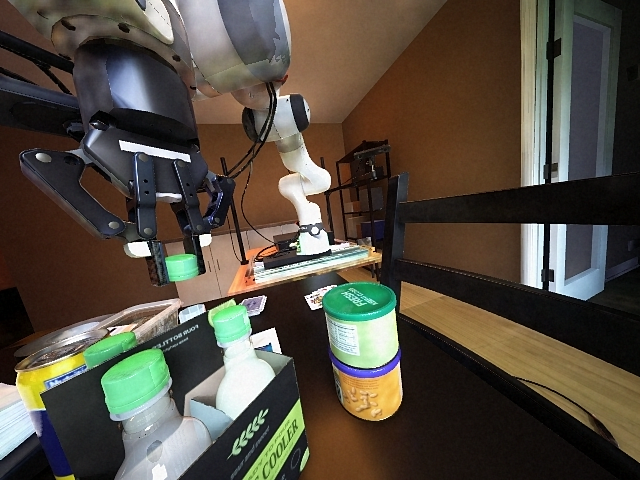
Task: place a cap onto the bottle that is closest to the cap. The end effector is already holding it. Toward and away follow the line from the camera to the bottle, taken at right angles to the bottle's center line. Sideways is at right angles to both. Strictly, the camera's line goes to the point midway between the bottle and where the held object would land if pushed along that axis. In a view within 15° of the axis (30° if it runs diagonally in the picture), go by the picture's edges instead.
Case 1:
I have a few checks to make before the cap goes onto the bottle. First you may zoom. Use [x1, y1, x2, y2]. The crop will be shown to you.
[130, 230, 230, 330]
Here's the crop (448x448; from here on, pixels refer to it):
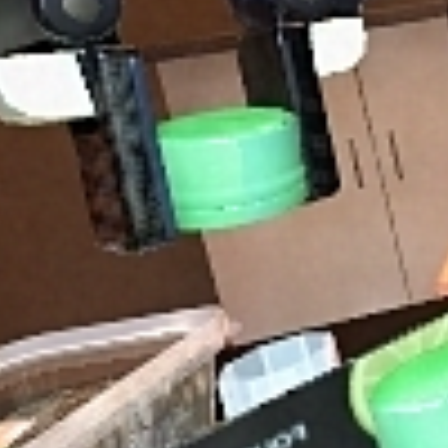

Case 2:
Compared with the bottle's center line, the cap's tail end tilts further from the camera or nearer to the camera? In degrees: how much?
nearer, 8 degrees

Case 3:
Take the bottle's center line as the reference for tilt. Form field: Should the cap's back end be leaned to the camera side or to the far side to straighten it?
The back end should be leaned 8° to the far side.

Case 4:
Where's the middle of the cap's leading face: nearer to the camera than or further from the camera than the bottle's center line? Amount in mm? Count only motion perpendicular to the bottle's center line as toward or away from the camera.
Can't tell exactly from this view: probably between 6.0 mm nearer and 7.0 mm further. A closer look or another angle would help.
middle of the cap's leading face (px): [232, 205]
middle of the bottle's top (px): [277, 356]
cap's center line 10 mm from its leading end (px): [227, 158]
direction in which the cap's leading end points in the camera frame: [-0.02, 0.98, 0.18]
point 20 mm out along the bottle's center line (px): [253, 265]
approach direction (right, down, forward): [0.15, 0.98, 0.14]
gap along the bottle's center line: 32.6 mm
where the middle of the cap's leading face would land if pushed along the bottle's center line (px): [271, 355]
